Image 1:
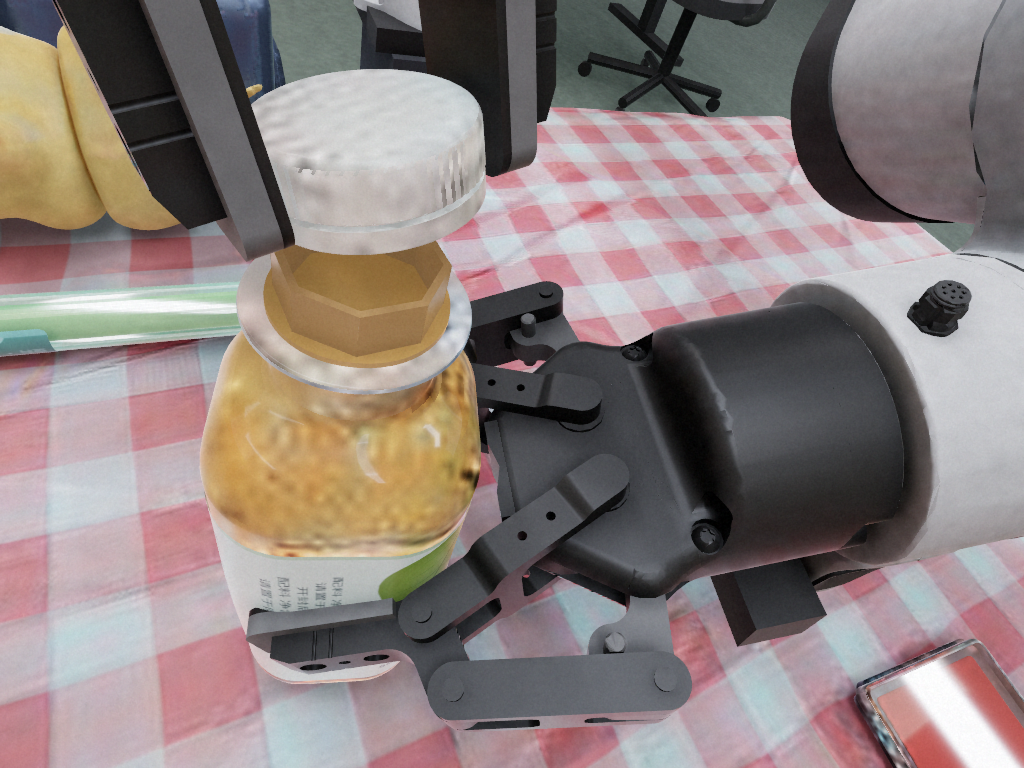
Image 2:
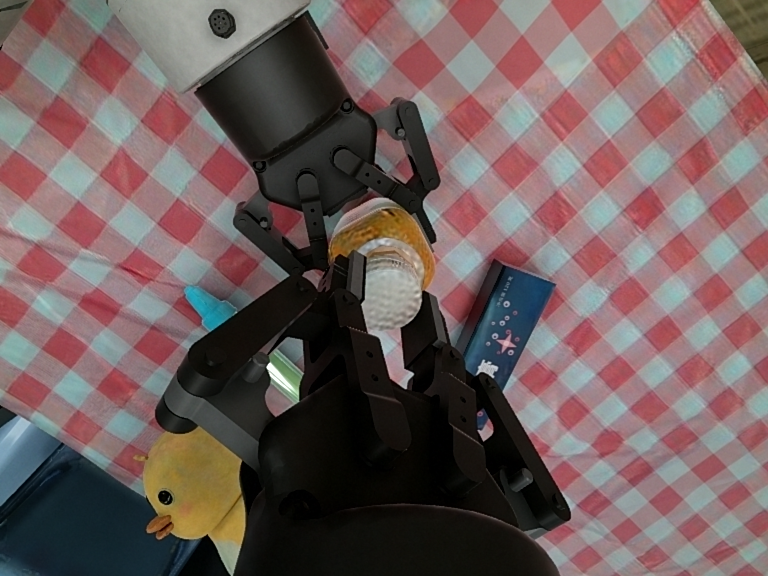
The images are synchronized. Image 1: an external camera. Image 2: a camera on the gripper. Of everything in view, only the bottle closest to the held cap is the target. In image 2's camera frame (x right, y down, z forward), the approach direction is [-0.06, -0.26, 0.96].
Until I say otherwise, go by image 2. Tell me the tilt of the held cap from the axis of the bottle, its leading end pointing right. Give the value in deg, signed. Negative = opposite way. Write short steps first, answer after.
Leading end at (382, 287)
10 mm back along its center line: (384, 297)
If it were straight, that would be at (383, 292)
The difference has a component of 0.4 px right
At about 2.13 px/mm, that's 0.4 / 2.13 = 0.2 mm
Its back end leans asin(0.2 / 10) = 1° that way, so its leading end points left
Answer: -1
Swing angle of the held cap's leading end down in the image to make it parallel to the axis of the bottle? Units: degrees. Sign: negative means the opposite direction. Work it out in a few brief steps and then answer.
Leading end at (382, 287)
10 mm back along its center line: (384, 297)
If it were straight, that would be at (383, 292)
The difference has a component of 5.2 px down in the image
At about 2.05 px/mm, that's 5.2 / 2.05 = 2.5 mm
Its back end leans asin(2.5 / 10) = 14° that way, so its leading end points up in the image
Answer: 14
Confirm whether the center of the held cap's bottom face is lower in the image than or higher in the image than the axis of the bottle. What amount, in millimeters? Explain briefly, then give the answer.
Leading end at (382, 287), bottle at (387, 281)
Gap along the axis ≈ 10.3 mm
Pushed straight on, it lands at (381, 282)
Its miss has a component of 0.6 px down in the image
Scale that way ≈ 1.88 px/mm
Offset = 0.6 / 1.88 = 0.3 mm
Answer: 0.3 mm lower
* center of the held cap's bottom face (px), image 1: (376, 193)
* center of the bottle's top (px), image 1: (364, 254)
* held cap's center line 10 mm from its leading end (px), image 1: (365, 131)
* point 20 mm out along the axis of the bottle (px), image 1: (372, 147)
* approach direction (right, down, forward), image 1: [-0.25, 0.62, 0.75]
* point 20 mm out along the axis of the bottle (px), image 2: (390, 291)
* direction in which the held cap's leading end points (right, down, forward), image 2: [-0.08, -0.50, 0.87]
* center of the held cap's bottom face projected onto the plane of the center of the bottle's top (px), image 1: (371, 243)
